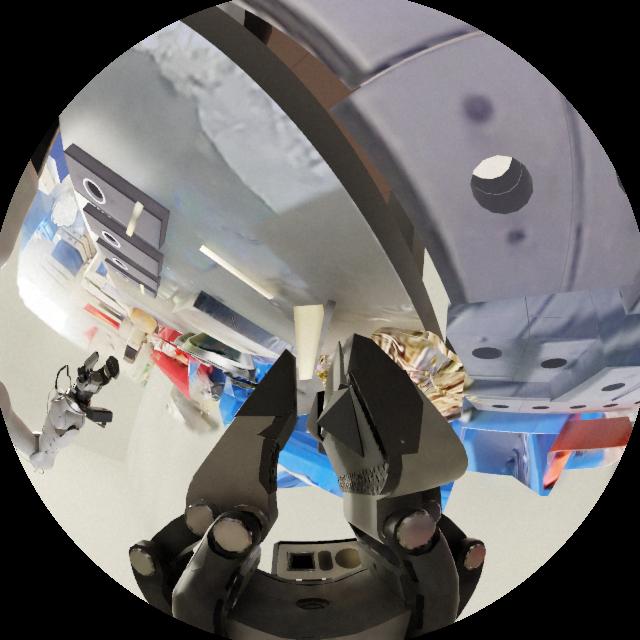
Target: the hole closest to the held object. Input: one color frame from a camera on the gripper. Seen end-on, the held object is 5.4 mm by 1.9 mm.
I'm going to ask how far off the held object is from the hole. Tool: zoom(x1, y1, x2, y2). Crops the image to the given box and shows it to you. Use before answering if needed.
zoom(250, 340, 350, 440)
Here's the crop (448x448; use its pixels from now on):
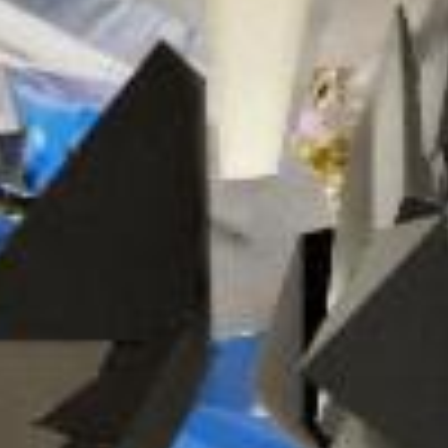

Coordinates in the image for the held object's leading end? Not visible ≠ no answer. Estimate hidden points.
(248, 167)

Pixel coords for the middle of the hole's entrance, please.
(226, 229)

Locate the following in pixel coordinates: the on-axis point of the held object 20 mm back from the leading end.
(250, 121)

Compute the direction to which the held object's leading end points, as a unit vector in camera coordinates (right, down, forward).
[-0.07, 0.42, 0.90]

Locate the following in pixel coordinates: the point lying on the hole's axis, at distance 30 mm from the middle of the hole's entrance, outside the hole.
(222, 212)

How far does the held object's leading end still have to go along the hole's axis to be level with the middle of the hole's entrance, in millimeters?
Hard to tell when looking along the axis: probably 30 to 45 mm. A side view would settle it.

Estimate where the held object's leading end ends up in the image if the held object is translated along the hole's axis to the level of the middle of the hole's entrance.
(246, 197)

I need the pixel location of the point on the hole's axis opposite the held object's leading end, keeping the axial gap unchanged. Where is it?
(222, 210)

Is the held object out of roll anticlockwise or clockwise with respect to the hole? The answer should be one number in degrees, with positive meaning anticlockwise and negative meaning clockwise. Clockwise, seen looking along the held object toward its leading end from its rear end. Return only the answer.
25

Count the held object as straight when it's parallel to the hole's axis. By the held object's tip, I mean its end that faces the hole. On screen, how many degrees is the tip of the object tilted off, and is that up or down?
4°, down

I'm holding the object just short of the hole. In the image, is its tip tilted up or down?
Down

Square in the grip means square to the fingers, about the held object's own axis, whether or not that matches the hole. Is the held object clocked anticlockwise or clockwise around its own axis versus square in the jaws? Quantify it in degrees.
7 deg anticlockwise

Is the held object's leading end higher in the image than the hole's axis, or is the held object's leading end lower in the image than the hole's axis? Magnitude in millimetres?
4 mm higher

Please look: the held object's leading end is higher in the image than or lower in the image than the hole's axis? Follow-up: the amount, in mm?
4 mm higher
